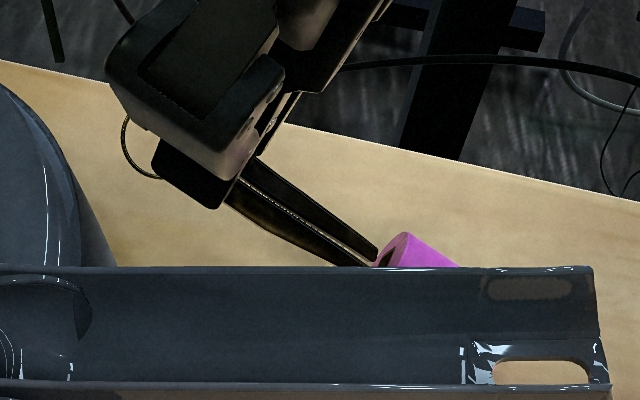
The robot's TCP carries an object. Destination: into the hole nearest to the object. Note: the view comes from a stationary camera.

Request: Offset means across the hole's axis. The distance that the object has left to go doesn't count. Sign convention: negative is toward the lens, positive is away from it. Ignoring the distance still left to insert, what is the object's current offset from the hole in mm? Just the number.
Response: 2.3
